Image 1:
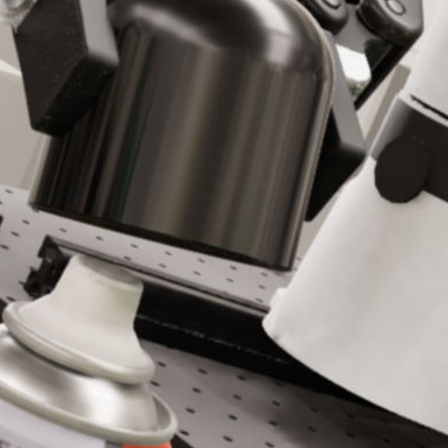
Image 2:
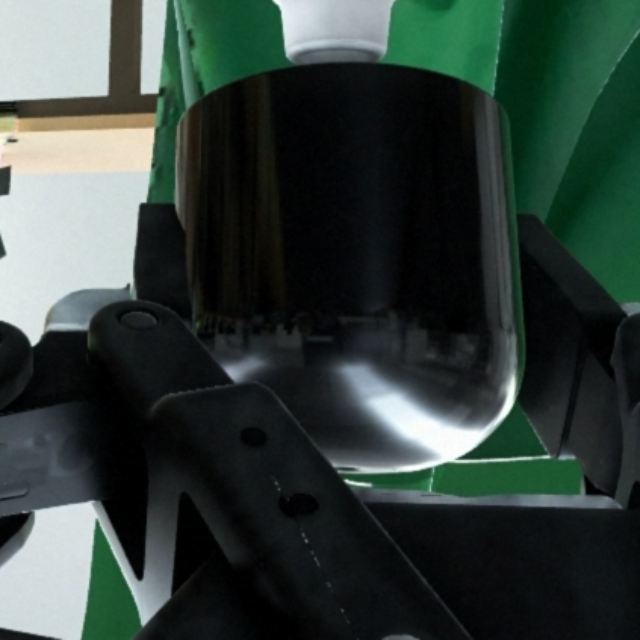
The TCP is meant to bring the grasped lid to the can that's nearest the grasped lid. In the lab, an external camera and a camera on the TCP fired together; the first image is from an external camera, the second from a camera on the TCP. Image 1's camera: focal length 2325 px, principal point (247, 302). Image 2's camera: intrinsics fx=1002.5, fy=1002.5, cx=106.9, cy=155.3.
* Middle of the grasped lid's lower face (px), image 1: (158, 239)
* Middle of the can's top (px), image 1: (108, 269)
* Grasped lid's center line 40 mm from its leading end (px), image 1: (209, 39)
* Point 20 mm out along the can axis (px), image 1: (147, 177)
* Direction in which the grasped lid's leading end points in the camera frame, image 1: [-0.24, 0.97, -0.01]
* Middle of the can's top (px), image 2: (335, 58)
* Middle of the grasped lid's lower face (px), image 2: (337, 137)
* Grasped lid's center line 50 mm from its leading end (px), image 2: (343, 446)
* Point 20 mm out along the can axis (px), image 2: (335, 184)
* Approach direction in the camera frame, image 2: [0.03, -0.99, 0.14]
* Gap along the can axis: 0.0109 m
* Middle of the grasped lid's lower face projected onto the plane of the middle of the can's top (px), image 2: (337, 73)
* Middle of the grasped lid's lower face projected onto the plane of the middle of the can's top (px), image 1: (137, 290)
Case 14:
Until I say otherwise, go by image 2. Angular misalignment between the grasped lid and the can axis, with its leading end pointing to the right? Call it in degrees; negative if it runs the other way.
-1.0
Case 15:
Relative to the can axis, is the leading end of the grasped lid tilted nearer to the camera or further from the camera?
Further
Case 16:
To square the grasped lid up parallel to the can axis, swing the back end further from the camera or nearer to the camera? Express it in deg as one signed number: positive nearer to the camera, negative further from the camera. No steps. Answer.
-14.8
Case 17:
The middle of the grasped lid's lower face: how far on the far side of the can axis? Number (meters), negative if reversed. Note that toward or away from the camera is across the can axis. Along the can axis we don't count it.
+0.0103
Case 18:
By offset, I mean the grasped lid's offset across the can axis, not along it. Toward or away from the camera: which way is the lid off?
Away from the camera
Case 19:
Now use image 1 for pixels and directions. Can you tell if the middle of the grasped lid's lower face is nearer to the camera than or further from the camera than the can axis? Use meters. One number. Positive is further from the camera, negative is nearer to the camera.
-0.0077
